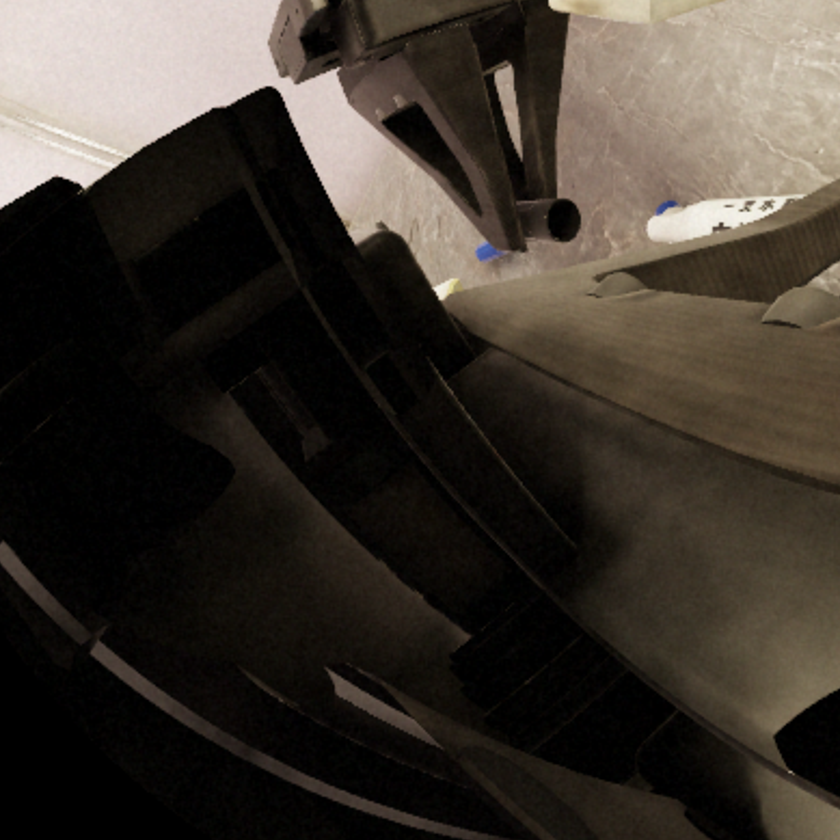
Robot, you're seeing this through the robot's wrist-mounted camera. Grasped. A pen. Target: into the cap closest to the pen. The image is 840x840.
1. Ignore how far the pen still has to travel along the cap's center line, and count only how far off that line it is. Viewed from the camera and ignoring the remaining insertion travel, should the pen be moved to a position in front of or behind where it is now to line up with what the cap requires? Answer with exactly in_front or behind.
in_front
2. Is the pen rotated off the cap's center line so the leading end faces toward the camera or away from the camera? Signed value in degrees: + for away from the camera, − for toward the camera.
+7
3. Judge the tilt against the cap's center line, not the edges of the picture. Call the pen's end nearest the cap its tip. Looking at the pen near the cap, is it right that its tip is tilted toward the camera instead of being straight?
No
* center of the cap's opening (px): (563, 220)
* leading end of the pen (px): (644, 228)
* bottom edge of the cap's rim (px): (564, 240)
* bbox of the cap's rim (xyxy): [548, 201, 579, 240]
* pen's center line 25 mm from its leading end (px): (711, 229)
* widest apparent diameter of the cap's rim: 39 px
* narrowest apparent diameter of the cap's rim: 31 px
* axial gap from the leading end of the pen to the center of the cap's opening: 32.3 mm
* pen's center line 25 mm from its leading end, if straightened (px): (720, 228)
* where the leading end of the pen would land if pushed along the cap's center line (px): (571, 228)
